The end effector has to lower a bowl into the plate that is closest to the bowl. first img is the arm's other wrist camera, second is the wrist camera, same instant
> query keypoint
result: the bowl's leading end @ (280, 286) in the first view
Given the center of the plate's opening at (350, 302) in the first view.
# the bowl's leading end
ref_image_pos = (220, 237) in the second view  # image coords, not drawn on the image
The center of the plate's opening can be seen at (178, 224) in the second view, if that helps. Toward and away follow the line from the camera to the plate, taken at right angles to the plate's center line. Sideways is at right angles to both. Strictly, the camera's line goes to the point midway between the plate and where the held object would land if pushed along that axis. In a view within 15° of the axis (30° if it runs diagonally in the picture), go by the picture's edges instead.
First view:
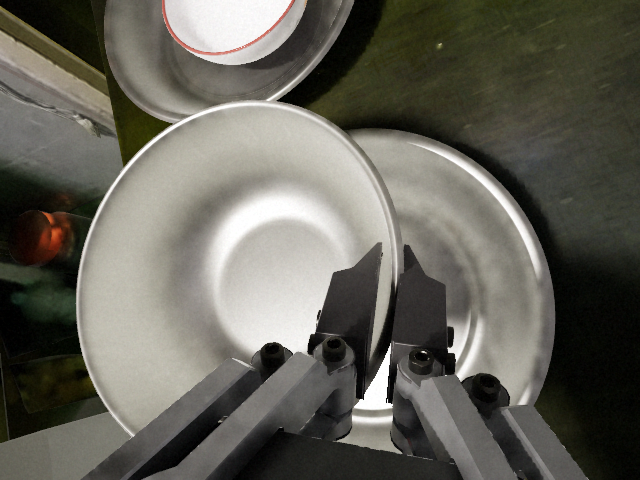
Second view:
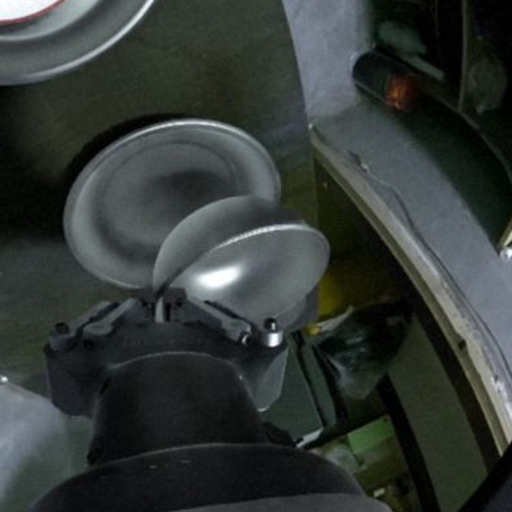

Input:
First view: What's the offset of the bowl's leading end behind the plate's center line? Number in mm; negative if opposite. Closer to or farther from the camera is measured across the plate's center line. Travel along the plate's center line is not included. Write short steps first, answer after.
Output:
The first view: leading end at (280, 286), plate at (350, 302)
The second view: leading end at (220, 237), plate at (178, 224)
Let g be the gap along the axis, d the offset away from the first view's camera, and s the offset downward in the first view
s ≈ -3.8 mm
In the first view it looks 31.1 mm out along the axis: 0.25 g + 0.97 d + 0.04 s = 31.1
In the second view it looks 18.9 mm out along the axis: 0.71 g + 0.21 d - 0.68 s = 18.9
Solving: g = 14.6 mm, d = 28.5 mm
Answer: 28.5
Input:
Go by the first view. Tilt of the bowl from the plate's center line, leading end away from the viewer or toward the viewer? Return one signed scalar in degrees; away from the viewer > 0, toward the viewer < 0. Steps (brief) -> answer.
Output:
If it were straight, the bowl would be seen about 24° from end-on
It's seen about 26° from end-on
Its back end leans 26 - 24 = 2° away from the viewer, so its leading end points toward the viewer
Answer: -2
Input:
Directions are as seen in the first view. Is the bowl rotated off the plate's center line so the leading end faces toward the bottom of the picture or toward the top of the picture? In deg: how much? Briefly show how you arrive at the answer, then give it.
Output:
Leading end at (280, 286)
50 mm back along its center line: (218, 270)
If it were straight, that would be at (221, 278)
The difference has a component of 7.4 px toward the top of the picture
At about 2.98 px/mm, that's 7.4 / 2.98 = 2.5 mm
Its back end leans asin(2.5 / 50) = 3° that way, so its leading end points toward the bottom of the picture
Answer: down, 3 degrees
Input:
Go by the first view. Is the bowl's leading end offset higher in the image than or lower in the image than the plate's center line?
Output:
higher
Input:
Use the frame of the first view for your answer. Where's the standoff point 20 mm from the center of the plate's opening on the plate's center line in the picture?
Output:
(337, 301)
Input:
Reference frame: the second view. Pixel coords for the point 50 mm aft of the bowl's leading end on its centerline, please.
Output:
(245, 293)
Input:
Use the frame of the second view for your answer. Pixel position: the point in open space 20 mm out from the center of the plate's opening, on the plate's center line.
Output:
(185, 243)
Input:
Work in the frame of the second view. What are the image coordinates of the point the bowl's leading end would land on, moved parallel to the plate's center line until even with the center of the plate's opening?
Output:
(214, 223)
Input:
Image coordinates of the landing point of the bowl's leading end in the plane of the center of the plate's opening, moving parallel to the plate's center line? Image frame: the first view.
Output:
(292, 287)
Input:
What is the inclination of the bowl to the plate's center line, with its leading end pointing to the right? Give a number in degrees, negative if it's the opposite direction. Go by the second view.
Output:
-1
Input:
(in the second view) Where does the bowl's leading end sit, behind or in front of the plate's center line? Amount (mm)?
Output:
behind, 13.8 mm
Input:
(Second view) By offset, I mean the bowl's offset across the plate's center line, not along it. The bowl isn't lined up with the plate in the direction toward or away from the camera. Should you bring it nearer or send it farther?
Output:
Nearer
